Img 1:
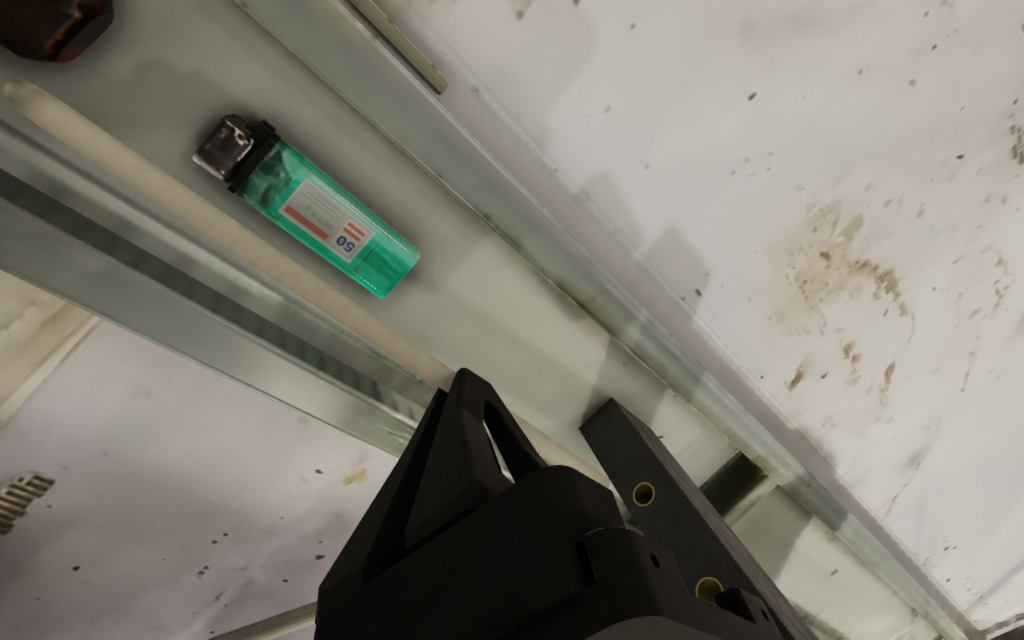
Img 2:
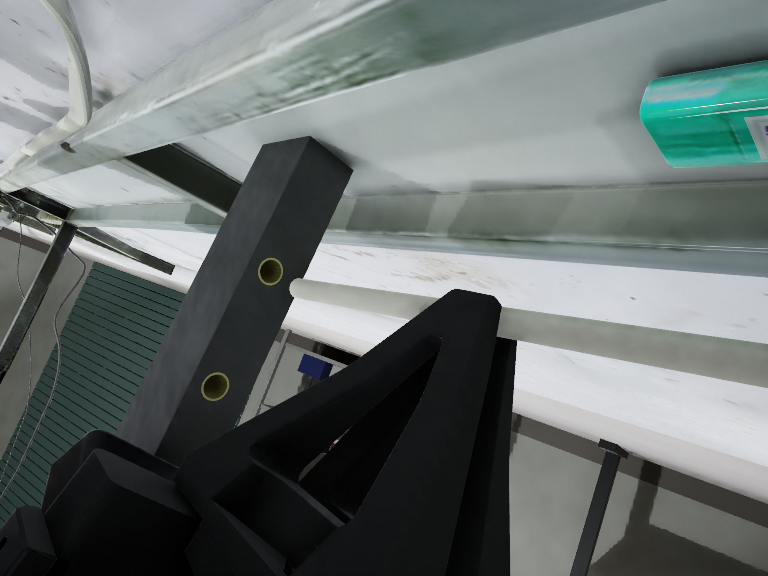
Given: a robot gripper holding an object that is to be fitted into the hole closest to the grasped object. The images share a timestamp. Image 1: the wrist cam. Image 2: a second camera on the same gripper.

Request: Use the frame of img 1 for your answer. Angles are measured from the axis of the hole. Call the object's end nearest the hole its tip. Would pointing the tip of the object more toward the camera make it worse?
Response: Yes
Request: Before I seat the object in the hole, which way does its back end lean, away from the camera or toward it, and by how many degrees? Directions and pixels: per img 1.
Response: Away from the camera, by 2 degrees.
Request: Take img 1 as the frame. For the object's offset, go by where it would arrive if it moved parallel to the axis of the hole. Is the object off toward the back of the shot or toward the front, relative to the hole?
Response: Toward the front
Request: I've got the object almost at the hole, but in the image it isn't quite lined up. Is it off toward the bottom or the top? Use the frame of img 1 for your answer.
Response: bottom
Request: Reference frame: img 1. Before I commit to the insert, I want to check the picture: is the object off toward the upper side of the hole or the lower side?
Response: It's off toward the lower side in the picture.
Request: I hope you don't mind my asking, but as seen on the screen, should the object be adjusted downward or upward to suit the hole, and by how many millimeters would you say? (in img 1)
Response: Upward, 6.0 mm
